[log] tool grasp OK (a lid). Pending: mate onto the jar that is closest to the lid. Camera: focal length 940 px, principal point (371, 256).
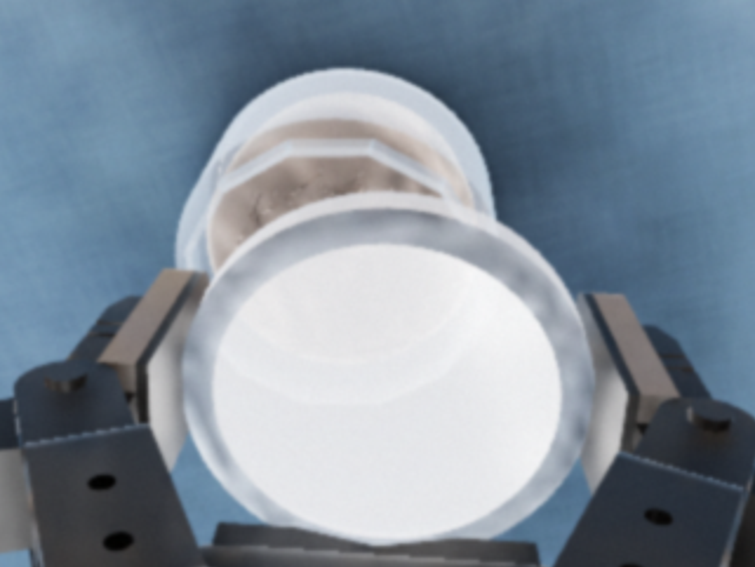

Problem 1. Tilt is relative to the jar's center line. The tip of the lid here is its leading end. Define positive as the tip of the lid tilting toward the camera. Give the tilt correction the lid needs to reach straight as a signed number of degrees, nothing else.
4

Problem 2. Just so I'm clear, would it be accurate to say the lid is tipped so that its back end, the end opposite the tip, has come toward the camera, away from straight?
Yes

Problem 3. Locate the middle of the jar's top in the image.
(335, 286)

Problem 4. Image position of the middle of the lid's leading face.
(387, 377)

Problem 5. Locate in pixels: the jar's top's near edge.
(349, 144)

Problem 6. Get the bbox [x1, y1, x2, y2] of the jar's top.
[183, 146, 486, 406]

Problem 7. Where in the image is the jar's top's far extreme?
(323, 407)

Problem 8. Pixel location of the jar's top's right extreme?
(488, 304)

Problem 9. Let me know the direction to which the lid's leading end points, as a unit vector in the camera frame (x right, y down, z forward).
[0.05, -0.42, 0.91]

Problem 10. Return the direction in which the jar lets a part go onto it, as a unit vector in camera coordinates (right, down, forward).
[0.05, -0.49, 0.87]

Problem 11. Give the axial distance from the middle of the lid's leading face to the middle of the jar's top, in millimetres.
26.4 mm

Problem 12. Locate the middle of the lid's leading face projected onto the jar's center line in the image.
(321, 373)

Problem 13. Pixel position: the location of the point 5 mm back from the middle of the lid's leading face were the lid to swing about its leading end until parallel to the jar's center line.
(385, 397)

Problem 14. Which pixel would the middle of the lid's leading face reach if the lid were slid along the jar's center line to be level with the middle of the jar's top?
(392, 289)
